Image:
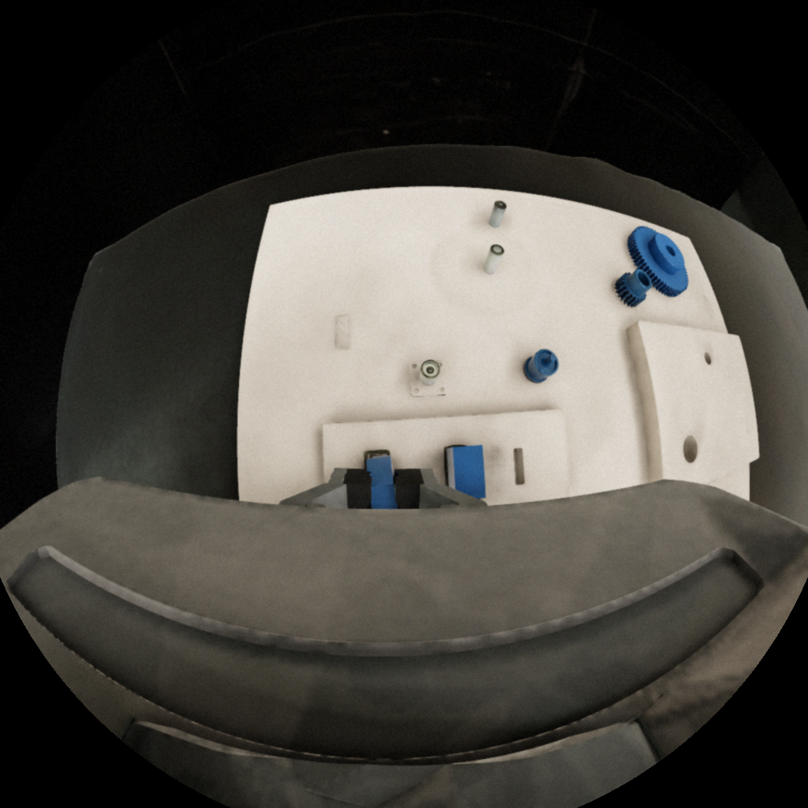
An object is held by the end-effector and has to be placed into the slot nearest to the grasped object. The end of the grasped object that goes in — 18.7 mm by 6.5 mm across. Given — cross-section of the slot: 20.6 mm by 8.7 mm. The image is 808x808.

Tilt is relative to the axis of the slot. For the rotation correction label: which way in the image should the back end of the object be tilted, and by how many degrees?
Left, 4°
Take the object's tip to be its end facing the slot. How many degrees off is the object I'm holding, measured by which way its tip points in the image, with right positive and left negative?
-4°
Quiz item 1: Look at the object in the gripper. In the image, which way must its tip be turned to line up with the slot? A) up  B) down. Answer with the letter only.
B
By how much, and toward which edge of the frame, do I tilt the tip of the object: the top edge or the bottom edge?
14° toward the bottom edge
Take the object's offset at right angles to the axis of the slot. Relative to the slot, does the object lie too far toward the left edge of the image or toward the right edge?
It lies too far toward the right edge.
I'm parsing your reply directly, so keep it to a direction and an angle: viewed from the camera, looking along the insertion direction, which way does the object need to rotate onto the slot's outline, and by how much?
clockwise 6°
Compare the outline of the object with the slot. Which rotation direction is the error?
Counterclockwise
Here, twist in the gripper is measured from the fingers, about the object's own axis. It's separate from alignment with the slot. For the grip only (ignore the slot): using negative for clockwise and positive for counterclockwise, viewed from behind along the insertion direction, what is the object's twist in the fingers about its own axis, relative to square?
10°
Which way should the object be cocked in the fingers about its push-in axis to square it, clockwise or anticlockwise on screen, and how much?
clockwise, 10°
